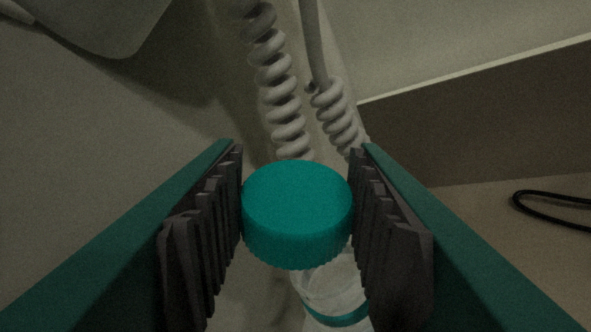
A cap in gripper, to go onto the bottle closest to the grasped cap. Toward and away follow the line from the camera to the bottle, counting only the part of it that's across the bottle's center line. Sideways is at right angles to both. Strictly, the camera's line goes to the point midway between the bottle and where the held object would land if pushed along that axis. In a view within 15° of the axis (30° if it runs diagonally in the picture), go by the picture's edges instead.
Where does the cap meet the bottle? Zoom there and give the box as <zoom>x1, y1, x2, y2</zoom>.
<zoom>160, 82, 410, 332</zoom>
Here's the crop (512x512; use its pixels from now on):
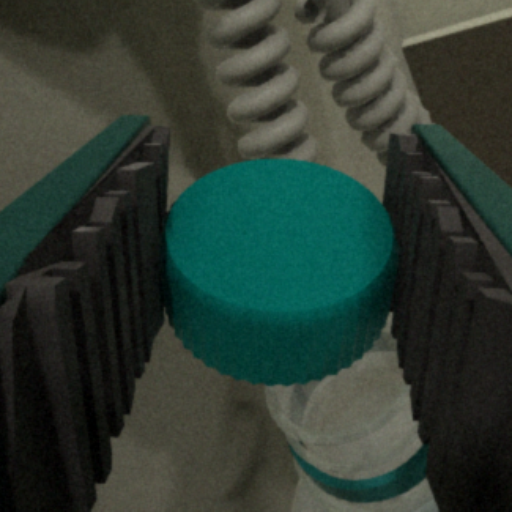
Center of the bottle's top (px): [338, 361]
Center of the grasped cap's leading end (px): [277, 285]
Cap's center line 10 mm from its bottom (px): [279, 233]
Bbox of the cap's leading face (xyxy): [163, 213, 389, 386]
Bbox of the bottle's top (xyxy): [262, 296, 420, 440]
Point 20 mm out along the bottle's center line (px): [288, 277]
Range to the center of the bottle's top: 9.6 cm
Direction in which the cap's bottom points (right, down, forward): [-0.03, 0.81, 0.59]
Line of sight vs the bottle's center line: 43°
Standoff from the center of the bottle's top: 0.0219 m
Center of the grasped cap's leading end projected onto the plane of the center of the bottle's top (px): [334, 378]
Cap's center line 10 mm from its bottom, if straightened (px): [245, 234]
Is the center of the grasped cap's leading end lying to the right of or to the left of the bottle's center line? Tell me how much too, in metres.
Left, 0.0020 m
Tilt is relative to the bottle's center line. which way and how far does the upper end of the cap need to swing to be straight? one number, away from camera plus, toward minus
+15°
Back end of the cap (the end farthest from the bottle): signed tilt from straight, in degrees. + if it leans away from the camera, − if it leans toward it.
-15°
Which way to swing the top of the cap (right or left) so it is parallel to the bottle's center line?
Left
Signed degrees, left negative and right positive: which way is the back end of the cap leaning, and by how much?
+23°
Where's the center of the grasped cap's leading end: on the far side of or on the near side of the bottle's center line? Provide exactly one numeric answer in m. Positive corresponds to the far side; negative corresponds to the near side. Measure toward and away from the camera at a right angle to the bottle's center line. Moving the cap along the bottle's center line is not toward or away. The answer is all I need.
-0.0026
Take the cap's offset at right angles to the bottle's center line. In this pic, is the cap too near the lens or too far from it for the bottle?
Too near
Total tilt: 27°
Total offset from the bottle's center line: 0.0033 m
